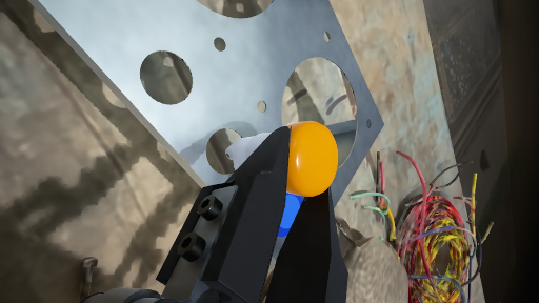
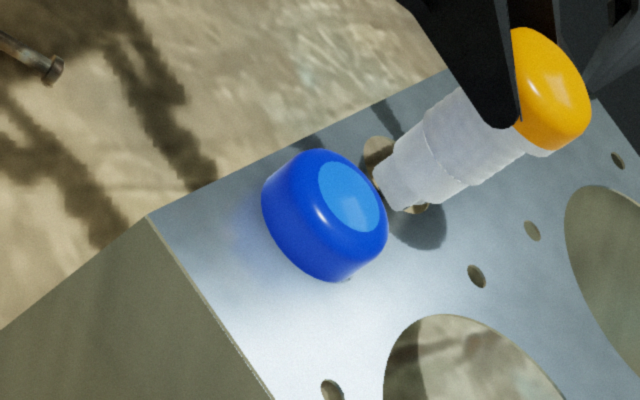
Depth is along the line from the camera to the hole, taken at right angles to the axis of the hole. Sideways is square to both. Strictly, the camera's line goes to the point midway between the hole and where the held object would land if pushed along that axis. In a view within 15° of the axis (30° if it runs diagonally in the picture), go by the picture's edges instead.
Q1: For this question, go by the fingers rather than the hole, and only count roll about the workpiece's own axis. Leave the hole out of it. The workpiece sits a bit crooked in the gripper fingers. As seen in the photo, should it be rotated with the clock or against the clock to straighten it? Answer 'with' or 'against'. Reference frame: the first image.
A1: against
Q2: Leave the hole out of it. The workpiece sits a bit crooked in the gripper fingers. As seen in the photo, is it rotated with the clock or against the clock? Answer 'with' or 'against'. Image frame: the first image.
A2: with
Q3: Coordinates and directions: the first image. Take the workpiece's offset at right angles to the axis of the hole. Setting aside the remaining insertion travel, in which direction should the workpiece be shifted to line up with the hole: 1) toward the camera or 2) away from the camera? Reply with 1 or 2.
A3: 1
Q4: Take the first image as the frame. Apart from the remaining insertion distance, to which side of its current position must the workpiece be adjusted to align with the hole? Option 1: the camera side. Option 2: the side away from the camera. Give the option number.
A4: 1
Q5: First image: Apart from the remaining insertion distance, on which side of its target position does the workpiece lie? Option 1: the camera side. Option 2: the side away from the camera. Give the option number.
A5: 2
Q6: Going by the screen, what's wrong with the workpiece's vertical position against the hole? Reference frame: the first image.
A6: It's low
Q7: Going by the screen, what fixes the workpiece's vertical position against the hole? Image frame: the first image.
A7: Bring it higher
